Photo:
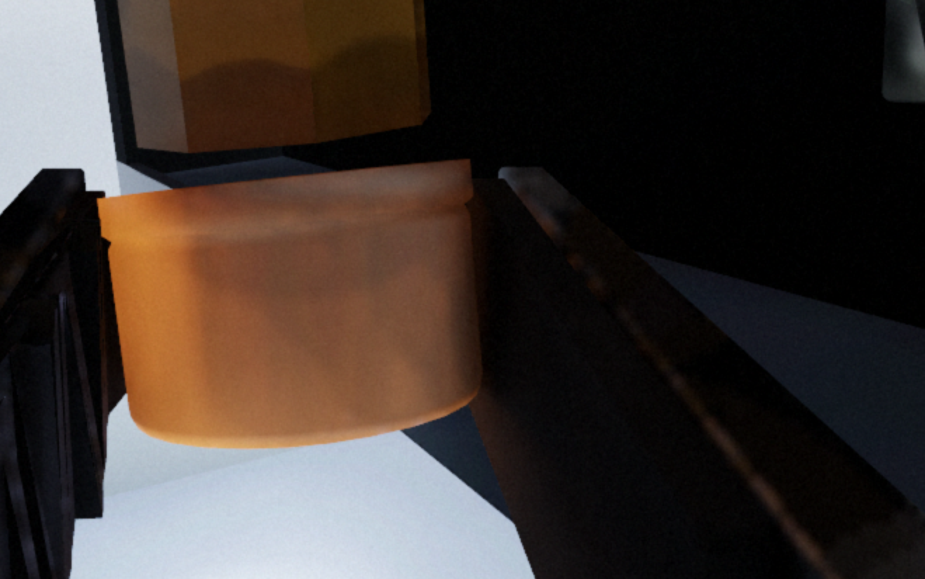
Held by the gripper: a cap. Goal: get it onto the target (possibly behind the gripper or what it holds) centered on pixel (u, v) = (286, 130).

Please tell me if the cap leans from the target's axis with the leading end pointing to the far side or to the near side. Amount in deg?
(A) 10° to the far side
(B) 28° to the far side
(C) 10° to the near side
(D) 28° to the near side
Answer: A

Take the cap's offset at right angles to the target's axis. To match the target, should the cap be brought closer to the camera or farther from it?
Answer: Farther

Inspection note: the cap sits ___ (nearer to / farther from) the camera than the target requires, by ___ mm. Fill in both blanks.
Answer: Nearer to, 2.8 mm

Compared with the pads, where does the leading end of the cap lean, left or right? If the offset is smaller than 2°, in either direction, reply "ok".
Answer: left

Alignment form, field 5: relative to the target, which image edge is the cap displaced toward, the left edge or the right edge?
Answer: Left edge
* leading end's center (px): (282, 179)
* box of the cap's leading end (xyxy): [97, 159, 469, 199]
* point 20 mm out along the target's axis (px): (307, 349)
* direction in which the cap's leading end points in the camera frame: [-0.11, -0.99, -0.06]
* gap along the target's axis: 3.8 mm
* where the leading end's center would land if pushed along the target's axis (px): (278, 135)
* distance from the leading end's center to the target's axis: 2.9 mm
